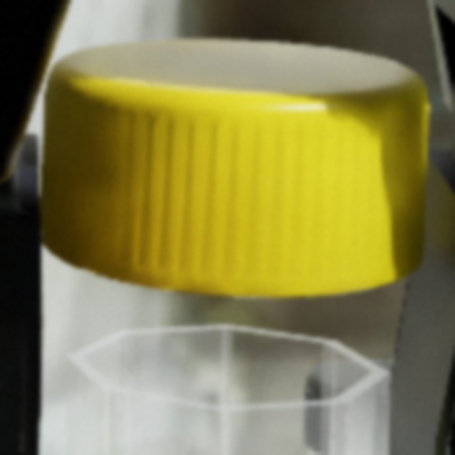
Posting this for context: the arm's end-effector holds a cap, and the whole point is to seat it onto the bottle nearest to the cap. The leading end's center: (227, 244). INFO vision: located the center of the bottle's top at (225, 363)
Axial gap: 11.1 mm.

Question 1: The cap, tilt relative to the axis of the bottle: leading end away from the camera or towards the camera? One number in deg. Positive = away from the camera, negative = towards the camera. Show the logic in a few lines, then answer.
If it were straight, the cap would be seen about 79° from end-on
It's seen about 75° from end-on
Its upper end leans 79 - 75 = 4° towards the camera, so its leading end points away from the camera
=> 4
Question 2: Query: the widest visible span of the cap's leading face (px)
384 px
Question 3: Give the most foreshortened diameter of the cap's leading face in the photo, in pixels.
98 px
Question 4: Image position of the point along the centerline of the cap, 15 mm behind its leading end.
(233, 84)
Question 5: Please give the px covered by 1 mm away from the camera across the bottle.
2.9
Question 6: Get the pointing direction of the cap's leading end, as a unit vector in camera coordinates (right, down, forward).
[-0.01, 0.99, 0.15]
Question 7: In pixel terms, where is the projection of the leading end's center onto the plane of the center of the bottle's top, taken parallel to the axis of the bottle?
(225, 361)
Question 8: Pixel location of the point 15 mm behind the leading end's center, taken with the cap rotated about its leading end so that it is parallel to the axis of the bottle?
(229, 82)
